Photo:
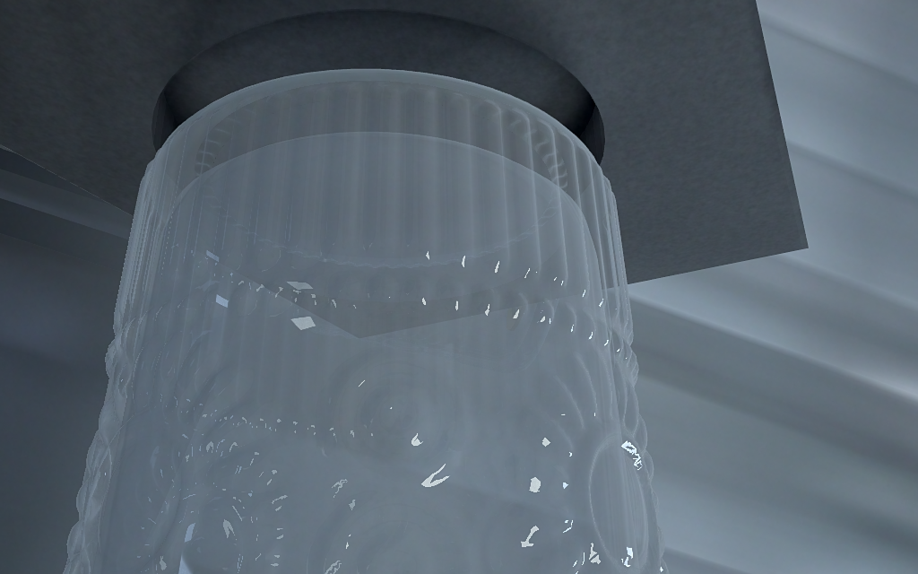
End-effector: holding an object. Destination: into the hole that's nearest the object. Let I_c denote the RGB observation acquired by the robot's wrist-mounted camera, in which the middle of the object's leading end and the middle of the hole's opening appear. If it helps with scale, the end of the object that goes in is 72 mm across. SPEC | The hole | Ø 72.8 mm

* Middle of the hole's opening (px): (383, 164)
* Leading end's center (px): (384, 193)
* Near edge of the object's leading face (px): (386, 59)
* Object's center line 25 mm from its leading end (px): (380, 341)
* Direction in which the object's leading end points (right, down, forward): [-0.01, -0.92, 0.39]
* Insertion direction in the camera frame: [-0.03, -0.92, 0.40]
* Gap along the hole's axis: 7.3 mm
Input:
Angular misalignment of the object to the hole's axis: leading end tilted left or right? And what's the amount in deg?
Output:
Right, 1°
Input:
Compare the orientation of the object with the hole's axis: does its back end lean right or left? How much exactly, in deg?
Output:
Left, 1°
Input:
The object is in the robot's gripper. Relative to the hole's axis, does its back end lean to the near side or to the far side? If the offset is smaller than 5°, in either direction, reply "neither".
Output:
neither
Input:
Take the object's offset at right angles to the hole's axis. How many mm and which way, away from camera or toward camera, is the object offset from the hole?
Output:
3.2 mm toward the camera.
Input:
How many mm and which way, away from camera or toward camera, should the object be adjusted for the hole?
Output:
3.2 mm away from the camera.
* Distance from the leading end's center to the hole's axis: 3.2 mm
